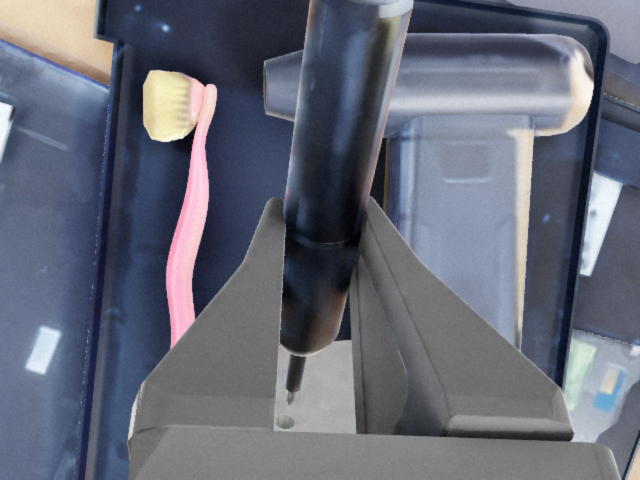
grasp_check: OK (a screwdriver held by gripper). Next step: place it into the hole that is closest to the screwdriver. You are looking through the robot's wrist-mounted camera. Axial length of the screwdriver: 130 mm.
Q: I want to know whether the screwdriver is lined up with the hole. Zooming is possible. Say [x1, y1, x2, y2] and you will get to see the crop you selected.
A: [190, 290, 360, 460]
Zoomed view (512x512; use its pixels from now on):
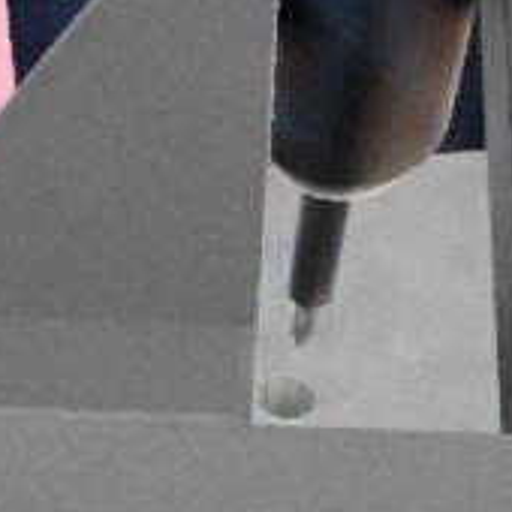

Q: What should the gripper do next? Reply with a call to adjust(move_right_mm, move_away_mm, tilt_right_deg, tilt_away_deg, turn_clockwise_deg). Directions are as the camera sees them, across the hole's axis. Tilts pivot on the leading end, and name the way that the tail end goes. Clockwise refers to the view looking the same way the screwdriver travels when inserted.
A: adjust(-0.5, 2.0, 0, 14, 0)

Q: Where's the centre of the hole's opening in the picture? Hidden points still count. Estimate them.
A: (286,397)

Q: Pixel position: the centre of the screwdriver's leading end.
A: (300,345)

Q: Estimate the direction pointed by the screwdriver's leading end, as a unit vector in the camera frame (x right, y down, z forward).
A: [-0.13, 0.72, 0.68]

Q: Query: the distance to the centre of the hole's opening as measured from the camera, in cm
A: 22.6 cm

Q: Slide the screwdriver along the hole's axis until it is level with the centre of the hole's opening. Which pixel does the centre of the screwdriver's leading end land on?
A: (288,412)
